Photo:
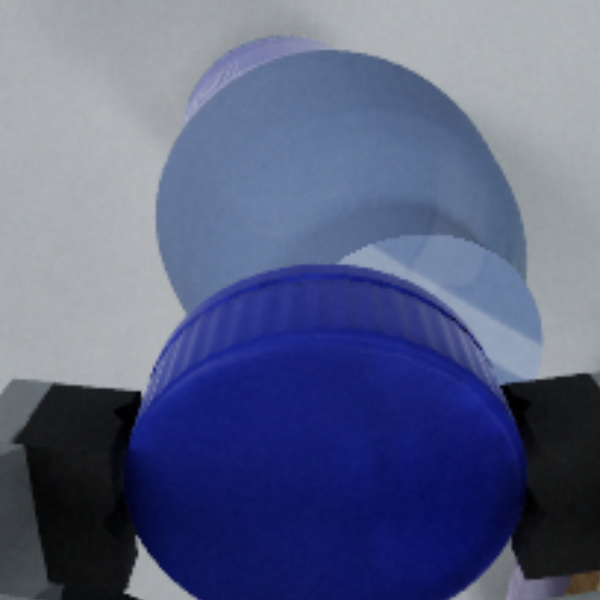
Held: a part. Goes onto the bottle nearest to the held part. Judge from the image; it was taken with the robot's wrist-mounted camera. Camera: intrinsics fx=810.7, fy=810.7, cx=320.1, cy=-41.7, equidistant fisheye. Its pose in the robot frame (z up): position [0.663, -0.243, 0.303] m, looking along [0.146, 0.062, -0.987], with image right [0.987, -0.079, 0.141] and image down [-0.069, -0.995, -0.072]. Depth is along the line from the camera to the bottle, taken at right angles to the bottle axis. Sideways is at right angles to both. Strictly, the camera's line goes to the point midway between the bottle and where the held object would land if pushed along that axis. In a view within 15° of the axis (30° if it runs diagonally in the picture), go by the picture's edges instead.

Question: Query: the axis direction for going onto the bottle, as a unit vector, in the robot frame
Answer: [0.00, 0.00, -1.00]

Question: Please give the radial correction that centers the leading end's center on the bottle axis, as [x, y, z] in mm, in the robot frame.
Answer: [13.8, 1.8, 0.0]

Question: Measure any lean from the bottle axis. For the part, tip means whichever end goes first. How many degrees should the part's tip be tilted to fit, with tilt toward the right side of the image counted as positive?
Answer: -8°

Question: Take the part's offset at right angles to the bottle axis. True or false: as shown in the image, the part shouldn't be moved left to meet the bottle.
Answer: True

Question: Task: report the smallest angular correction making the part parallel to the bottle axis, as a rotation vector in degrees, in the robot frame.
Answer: [-1, 8, 0]

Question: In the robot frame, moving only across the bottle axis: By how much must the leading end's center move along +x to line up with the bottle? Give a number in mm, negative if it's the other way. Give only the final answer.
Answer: 13.8

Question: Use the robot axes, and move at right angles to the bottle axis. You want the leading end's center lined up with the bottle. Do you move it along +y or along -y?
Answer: +y
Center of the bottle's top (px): (418, 359)
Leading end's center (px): (322, 419)
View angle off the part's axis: 30°
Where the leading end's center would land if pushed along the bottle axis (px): (312, 387)
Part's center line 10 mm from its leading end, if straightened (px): (336, 462)
